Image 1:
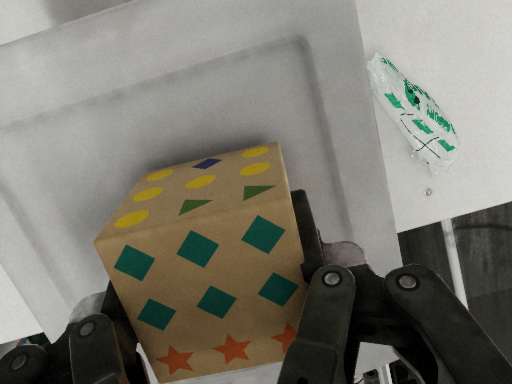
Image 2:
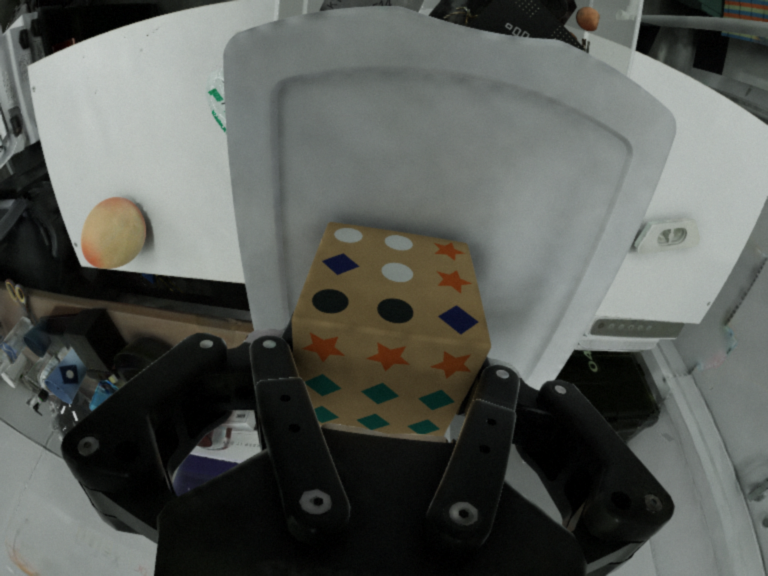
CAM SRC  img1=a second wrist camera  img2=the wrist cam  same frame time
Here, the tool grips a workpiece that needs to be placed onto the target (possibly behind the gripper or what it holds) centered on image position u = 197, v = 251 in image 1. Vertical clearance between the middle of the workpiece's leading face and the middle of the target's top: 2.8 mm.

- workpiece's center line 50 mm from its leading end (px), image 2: [381, 375]
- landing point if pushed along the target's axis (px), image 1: [228, 214]
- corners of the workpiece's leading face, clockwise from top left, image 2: [328, 220], [468, 241], [436, 338], [323, 322]

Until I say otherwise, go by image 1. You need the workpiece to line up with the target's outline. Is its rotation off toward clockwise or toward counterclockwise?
It's off toward clockwise.

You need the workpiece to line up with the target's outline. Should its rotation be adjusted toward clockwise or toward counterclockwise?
It should be adjusted toward counterclockwise.
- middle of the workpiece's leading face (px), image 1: [228, 217]
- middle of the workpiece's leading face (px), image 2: [388, 286]
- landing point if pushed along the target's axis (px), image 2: [389, 282]
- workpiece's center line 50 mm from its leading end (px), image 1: [218, 286]
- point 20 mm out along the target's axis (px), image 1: [191, 277]

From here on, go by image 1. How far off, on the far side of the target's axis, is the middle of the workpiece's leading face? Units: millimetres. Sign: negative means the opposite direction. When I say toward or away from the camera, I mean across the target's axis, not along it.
-21.8

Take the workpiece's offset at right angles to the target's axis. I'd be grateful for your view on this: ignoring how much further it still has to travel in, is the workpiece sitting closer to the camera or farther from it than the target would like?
closer

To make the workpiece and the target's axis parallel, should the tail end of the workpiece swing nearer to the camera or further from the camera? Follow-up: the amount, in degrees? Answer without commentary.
0 deg
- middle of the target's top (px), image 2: [437, 262]
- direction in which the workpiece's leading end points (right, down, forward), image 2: [0.06, -0.62, 0.78]
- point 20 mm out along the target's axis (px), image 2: [440, 290]
